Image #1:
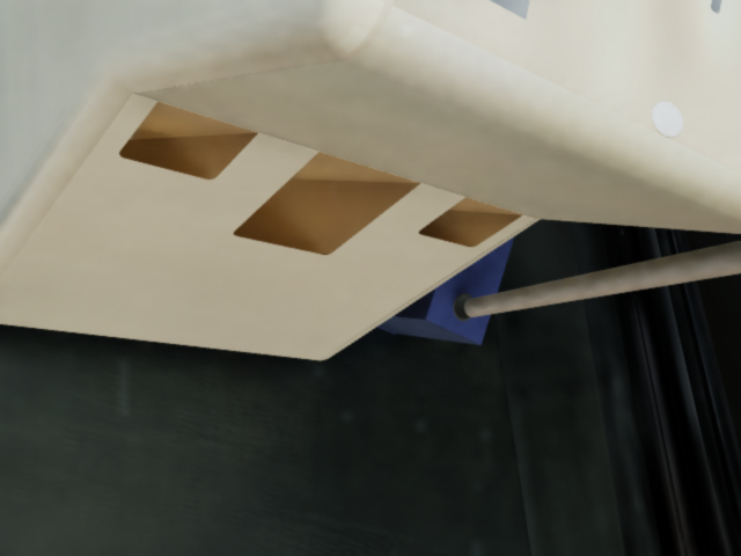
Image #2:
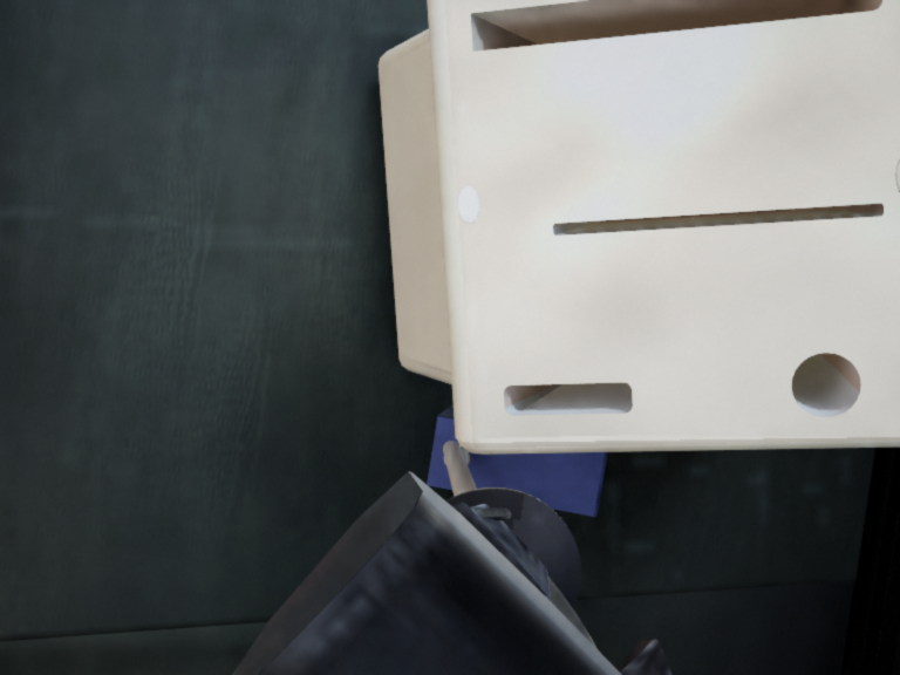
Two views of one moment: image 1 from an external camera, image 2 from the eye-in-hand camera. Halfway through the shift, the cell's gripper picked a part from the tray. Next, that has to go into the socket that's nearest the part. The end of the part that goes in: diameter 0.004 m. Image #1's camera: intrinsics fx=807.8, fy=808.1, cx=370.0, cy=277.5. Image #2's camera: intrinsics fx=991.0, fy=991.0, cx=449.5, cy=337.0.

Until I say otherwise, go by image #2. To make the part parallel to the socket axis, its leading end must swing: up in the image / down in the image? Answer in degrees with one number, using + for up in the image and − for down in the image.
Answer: -4
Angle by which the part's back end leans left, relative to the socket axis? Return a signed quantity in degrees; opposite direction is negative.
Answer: -12
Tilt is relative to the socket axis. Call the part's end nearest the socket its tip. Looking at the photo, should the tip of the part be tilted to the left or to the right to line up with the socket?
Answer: To the right.
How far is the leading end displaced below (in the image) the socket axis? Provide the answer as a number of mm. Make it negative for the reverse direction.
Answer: -2.8
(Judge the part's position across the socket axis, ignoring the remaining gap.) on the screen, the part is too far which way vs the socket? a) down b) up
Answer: b
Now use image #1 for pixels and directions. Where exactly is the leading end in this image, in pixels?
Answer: (468, 308)
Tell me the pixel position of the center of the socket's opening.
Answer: (464, 307)
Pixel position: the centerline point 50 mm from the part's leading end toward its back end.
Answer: (710, 262)
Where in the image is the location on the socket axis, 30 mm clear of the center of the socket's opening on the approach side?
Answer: (575, 315)
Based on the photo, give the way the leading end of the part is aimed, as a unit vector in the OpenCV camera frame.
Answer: [-0.63, 0.17, 0.76]
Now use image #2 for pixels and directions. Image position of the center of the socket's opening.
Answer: (456, 457)
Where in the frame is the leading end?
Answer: (450, 447)
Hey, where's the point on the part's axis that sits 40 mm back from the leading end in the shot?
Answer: (467, 498)
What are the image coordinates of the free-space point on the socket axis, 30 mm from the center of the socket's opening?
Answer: (435, 481)
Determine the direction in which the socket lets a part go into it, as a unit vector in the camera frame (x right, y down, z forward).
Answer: [0.14, -0.03, 0.99]
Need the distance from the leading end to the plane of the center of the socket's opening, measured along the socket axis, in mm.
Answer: 4.7 mm
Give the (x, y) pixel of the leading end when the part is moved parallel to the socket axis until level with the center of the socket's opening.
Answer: (453, 444)
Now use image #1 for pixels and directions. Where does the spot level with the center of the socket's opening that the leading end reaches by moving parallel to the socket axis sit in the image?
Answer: (453, 307)
